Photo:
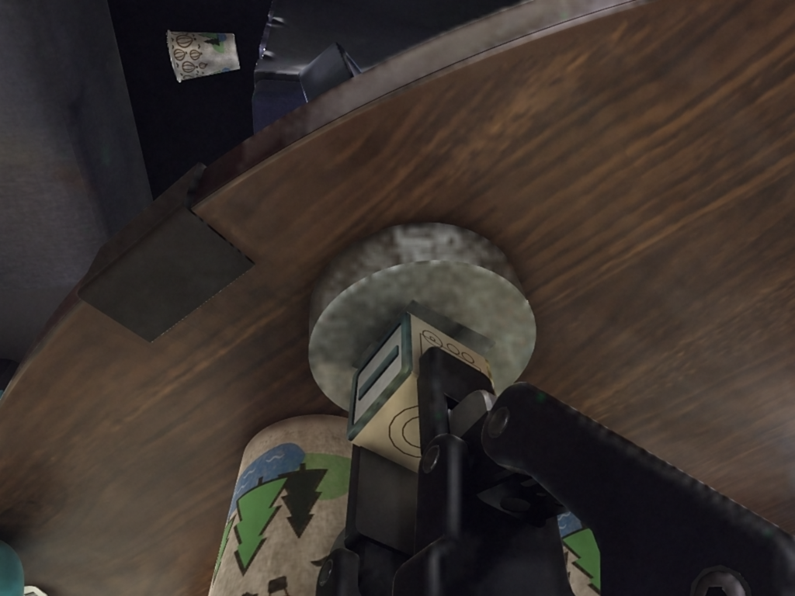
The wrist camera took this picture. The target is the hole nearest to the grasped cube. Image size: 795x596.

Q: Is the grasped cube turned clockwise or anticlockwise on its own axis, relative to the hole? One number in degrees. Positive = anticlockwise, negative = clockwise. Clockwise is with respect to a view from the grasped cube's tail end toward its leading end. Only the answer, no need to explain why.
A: 1.0
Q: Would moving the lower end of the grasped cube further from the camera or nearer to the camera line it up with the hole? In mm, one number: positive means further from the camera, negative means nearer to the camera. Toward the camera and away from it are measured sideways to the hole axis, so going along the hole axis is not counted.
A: 0.4
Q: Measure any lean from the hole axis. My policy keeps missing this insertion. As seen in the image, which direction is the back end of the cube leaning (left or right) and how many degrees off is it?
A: Left, 4.1 degrees
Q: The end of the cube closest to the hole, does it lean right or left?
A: It leans right.
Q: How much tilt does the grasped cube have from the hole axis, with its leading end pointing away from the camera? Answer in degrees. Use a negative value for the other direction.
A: 10.9
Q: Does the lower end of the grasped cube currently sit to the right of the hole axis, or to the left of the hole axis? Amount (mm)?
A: 2.0 mm left
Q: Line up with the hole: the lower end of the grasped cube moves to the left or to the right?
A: right
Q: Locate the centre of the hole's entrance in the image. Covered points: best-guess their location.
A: (423, 354)
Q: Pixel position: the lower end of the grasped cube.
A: (419, 367)
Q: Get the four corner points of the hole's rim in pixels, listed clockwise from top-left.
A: (411, 299), (497, 342), (434, 401), (350, 366)
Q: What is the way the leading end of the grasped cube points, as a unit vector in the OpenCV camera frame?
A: [0.00, -0.49, 0.87]
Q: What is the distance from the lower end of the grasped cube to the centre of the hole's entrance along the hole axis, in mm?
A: 5.5
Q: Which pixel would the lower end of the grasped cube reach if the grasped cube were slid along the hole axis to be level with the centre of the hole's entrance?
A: (417, 354)
